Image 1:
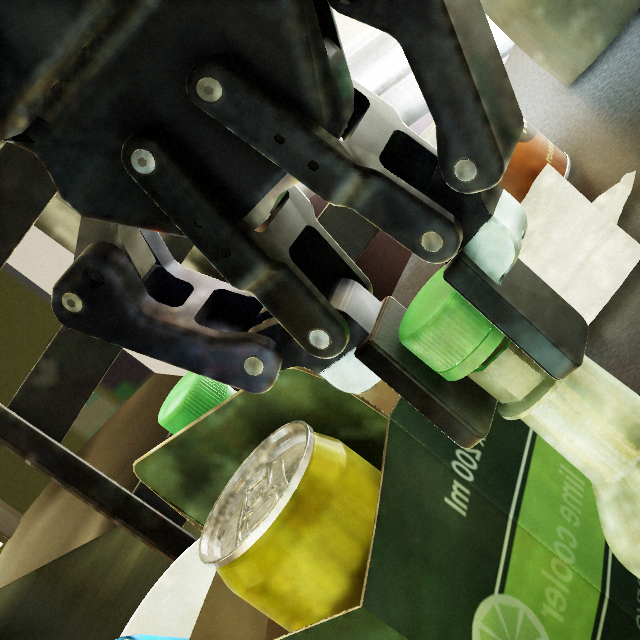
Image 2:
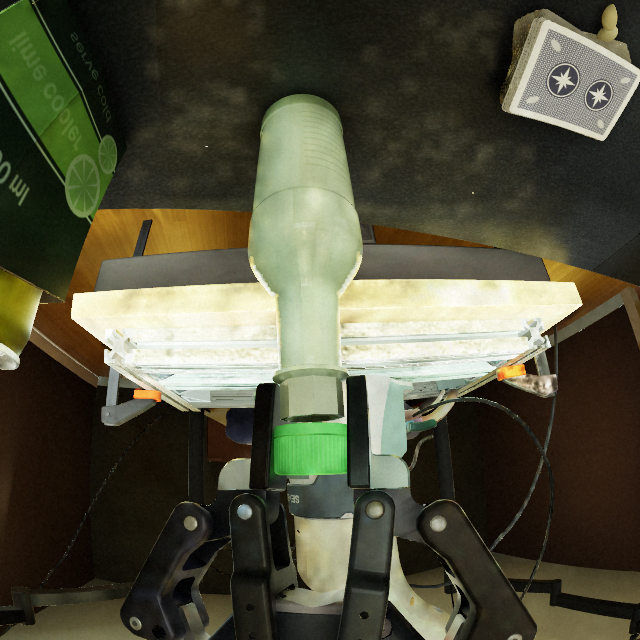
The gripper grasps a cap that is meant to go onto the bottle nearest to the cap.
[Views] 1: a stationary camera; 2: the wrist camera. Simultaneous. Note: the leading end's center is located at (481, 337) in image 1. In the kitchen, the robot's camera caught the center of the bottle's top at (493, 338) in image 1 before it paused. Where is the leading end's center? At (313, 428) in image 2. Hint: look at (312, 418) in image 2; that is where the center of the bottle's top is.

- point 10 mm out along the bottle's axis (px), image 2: (314, 448)
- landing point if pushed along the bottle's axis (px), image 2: (312, 419)
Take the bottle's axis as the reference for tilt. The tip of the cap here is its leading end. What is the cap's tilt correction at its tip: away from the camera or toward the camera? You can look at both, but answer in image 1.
The tip needs 2.5° away from the camera.
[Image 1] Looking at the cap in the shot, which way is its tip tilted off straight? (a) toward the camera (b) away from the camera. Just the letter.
a
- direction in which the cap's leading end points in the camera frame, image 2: [-0.03, -0.89, 0.45]
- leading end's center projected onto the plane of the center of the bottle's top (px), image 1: (491, 344)
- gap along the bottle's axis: 3 mm
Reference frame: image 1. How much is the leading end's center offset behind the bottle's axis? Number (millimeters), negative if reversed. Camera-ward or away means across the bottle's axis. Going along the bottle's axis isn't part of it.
-2
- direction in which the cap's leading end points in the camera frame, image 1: [0.76, 0.60, 0.23]
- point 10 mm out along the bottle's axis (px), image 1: (462, 313)
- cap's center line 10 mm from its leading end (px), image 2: (313, 457)
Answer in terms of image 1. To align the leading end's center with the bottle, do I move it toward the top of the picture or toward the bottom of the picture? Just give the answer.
up
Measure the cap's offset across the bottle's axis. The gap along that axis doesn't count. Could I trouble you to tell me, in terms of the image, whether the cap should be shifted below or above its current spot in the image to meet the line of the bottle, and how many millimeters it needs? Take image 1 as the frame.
Above, 1 mm
